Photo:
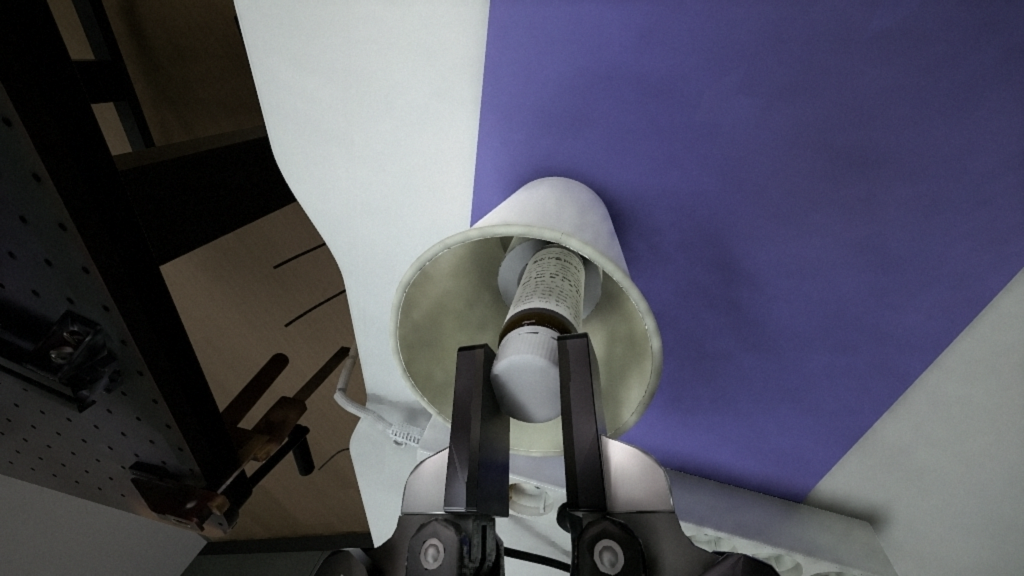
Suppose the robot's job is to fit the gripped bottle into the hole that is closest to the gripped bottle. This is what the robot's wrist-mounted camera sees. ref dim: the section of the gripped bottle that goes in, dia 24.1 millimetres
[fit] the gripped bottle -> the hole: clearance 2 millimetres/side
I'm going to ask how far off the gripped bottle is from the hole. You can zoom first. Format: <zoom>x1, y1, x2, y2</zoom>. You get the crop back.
<zoom>400, 150, 680, 430</zoom>
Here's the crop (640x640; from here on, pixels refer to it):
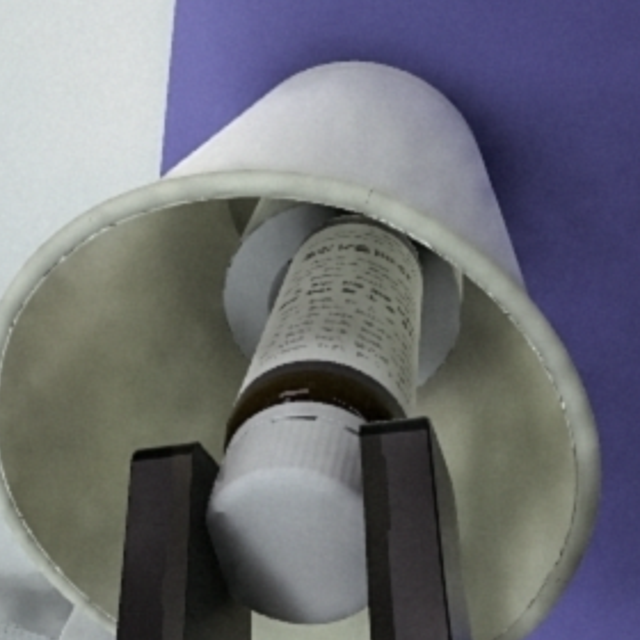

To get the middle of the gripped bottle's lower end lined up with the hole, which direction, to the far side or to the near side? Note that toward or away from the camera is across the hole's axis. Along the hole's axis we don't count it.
Far side

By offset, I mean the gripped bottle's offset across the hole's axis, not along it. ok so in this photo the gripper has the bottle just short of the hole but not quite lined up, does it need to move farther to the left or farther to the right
farther to the left

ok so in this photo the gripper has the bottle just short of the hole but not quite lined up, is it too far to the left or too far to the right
too far to the right

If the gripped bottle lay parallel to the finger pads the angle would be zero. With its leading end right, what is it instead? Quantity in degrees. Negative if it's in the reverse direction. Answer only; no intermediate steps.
1.1

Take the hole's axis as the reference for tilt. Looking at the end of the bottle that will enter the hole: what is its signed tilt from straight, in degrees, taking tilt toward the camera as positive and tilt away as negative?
-5.4°

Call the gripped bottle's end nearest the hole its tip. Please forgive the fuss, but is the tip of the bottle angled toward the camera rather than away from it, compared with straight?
No

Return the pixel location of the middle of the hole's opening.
(338, 310)

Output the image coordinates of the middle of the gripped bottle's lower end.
(357, 273)

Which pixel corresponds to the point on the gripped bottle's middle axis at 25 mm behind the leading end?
(342, 332)

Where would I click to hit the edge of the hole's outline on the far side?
(324, 369)

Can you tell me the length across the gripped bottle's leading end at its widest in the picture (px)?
128 px

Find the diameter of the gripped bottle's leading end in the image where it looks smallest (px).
117 px

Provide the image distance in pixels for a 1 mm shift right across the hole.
5.2

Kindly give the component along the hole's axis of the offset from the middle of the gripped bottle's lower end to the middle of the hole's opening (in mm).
3.2 mm

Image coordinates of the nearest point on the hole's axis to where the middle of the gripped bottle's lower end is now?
(336, 319)

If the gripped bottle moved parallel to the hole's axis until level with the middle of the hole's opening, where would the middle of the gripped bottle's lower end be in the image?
(358, 265)
